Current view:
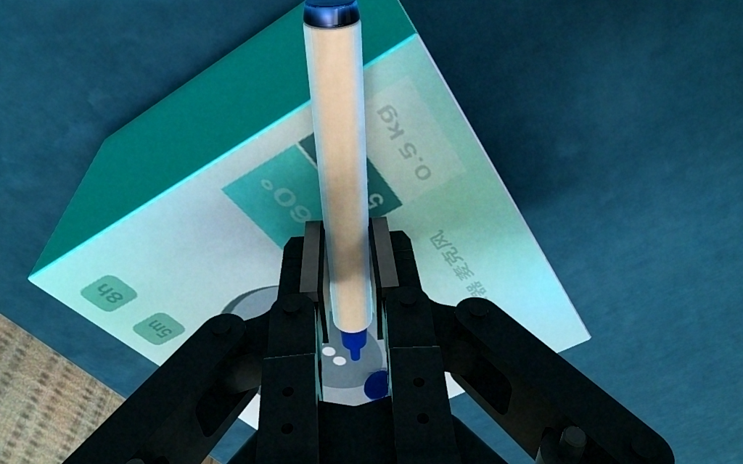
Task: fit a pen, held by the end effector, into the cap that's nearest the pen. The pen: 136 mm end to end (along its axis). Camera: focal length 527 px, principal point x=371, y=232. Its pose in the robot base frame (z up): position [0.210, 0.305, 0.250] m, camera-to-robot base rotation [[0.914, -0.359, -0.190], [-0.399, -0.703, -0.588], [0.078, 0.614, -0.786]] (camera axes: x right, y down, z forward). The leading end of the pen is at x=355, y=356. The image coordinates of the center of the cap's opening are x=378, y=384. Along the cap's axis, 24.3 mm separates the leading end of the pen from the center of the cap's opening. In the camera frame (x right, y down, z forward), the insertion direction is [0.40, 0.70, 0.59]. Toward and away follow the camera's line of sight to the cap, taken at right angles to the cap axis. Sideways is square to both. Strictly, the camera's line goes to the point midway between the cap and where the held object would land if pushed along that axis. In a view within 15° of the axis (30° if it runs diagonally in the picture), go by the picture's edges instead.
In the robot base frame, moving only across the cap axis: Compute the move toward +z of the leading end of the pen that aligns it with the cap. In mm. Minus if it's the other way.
-2
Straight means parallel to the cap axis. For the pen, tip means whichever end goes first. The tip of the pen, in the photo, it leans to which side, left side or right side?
left
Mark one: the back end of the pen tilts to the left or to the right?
right
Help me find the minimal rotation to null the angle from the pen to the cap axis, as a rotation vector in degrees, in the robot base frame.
[1, 0, 22]
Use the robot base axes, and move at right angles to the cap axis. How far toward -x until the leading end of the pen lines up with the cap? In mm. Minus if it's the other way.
0
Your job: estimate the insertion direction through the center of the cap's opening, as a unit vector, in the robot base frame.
[0.00, -1.00, 0.00]
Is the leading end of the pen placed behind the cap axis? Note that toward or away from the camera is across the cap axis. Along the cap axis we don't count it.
No
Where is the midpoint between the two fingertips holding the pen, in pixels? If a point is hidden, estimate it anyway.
x=348, y=252
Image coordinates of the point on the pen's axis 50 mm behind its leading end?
x=348, y=262
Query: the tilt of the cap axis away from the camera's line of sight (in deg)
40°
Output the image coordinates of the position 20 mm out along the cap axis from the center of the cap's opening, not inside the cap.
x=359, y=358
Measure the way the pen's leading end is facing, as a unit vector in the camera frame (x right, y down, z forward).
[0.03, 0.80, 0.60]
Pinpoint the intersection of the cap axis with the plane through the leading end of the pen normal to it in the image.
x=355, y=352
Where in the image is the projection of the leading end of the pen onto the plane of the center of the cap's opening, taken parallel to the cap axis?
x=379, y=388
